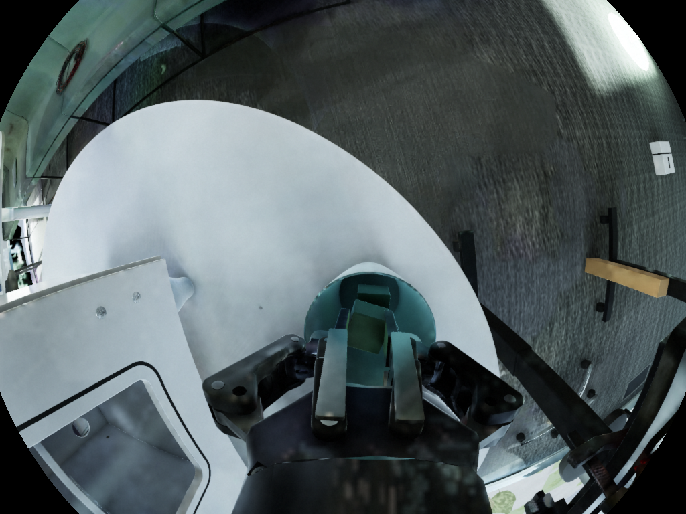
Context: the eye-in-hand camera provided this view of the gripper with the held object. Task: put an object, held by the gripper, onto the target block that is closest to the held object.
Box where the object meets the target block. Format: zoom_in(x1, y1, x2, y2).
zoom_in(320, 270, 420, 370)
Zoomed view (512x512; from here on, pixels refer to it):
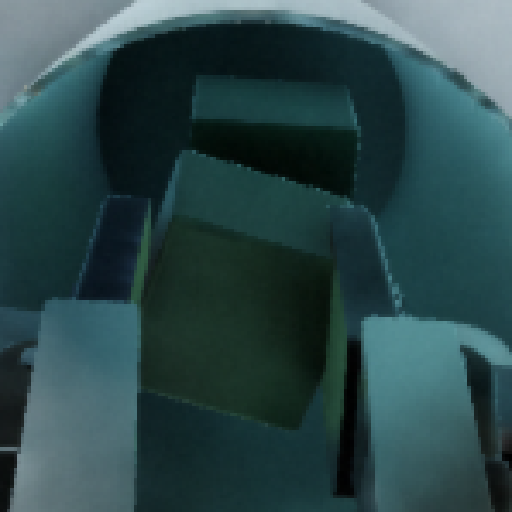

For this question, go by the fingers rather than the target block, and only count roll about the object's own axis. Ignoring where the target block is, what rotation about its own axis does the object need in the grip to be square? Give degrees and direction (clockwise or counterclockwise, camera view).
14° counterclockwise

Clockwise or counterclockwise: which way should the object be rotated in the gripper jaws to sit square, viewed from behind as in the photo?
Counterclockwise

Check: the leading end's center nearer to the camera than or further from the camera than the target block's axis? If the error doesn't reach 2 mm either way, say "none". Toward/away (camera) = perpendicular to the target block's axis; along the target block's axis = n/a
further

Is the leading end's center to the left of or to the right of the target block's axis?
left

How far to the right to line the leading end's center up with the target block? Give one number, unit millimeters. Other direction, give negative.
4.6

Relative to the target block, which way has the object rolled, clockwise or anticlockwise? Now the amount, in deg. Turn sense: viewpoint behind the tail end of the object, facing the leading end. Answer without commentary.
clockwise, 14°

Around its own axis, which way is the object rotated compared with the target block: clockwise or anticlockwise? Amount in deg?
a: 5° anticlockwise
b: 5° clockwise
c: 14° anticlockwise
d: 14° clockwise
d

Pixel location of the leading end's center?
x=239, y=249

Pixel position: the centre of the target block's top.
x=269, y=204

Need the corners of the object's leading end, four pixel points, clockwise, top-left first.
x=181, y=145, x=352, y=197, x=292, y=345, x=128, y=297

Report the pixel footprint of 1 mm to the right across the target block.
6.6

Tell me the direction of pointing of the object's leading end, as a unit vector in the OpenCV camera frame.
[0.09, -0.18, 0.98]

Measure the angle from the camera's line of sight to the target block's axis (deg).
22°

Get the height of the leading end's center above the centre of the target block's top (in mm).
10.9 mm

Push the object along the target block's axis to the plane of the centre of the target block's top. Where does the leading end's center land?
x=239, y=220

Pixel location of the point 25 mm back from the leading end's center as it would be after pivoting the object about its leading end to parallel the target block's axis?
x=238, y=327
